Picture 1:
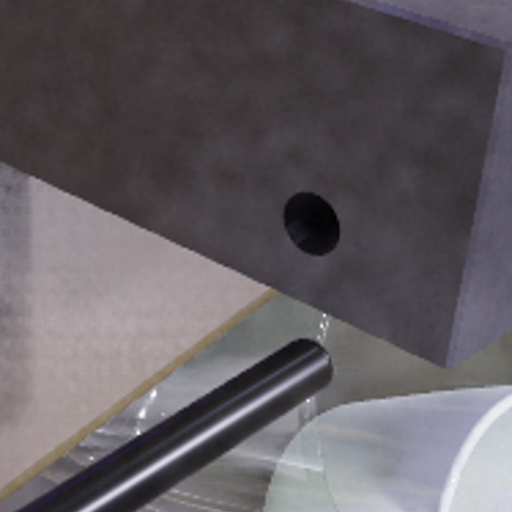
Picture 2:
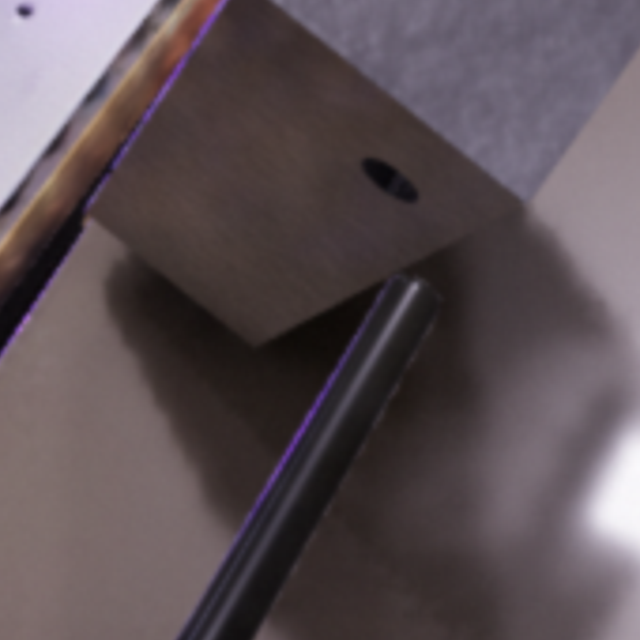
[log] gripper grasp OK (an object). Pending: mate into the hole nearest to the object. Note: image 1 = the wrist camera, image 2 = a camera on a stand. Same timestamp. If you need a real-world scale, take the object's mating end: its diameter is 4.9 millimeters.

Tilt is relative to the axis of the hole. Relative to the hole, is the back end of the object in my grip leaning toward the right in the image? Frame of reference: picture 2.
Yes
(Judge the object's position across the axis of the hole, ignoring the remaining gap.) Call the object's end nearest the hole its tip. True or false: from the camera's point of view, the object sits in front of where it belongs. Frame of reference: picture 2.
True
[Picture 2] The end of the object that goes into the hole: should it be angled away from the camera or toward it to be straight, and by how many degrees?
Away from the camera, 6°
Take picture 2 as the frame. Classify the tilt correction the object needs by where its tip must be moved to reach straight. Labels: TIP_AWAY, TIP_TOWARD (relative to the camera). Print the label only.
TIP_AWAY
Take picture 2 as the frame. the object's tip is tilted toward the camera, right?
yes
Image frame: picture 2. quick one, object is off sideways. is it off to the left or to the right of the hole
to the right
